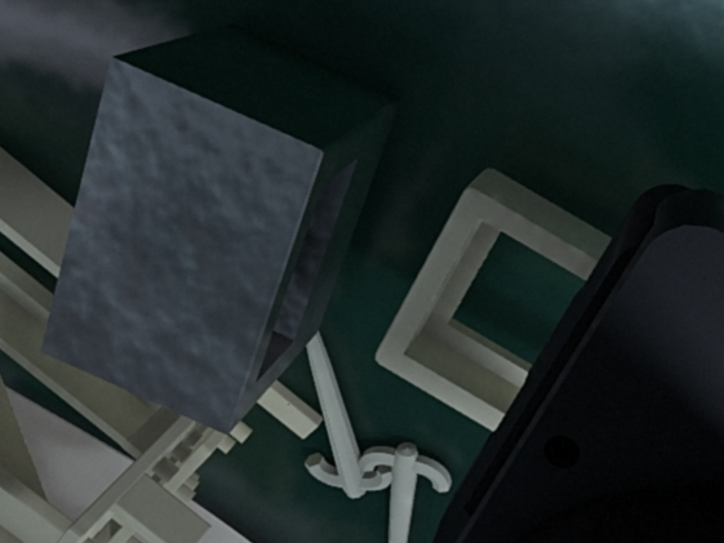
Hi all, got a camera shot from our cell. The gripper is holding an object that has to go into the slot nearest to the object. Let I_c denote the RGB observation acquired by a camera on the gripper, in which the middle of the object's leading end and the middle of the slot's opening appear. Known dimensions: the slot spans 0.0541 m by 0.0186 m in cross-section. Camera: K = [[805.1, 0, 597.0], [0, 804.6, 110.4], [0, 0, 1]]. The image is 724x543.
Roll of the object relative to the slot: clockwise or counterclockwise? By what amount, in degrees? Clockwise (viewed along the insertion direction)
3 degrees clockwise

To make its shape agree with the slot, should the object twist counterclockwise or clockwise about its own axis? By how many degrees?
3 degrees counterclockwise

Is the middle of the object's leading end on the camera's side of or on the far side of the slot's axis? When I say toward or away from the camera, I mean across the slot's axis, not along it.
Far side

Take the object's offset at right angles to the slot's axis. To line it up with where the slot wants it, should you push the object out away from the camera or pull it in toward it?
Pull in

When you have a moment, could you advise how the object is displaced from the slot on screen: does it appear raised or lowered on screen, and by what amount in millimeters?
Raised, 13.2 mm

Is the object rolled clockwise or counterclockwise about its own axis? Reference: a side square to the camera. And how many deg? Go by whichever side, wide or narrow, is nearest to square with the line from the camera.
29 degrees counterclockwise
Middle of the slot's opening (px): (307, 270)
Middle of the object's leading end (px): (429, 261)
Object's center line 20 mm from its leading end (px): (500, 303)
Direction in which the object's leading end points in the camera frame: [-0.86, -0.50, 0.02]
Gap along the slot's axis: 24.5 mm
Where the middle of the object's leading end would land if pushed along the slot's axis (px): (337, 220)
